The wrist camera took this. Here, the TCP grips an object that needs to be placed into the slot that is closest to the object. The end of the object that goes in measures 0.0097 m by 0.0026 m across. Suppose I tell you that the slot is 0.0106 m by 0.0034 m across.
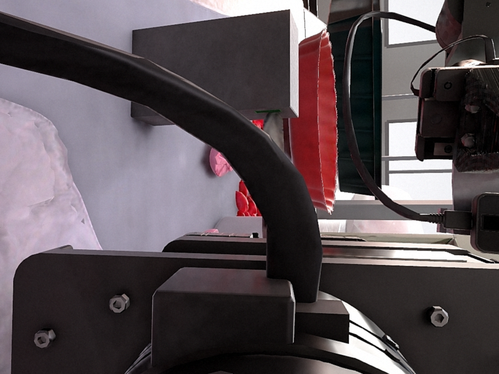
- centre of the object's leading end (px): (273, 112)
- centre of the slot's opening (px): (267, 111)
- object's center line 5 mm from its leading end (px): (273, 124)
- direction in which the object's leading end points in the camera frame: [-0.01, -1.00, 0.02]

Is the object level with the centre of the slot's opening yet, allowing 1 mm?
yes
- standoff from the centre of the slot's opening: 0.3 mm
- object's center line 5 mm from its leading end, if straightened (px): (273, 124)
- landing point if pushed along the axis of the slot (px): (273, 112)

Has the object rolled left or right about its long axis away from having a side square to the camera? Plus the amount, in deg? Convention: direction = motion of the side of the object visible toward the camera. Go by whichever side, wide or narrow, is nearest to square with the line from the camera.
right, 1°

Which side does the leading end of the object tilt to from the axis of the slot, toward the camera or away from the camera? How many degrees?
toward, 2°
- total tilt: 2°
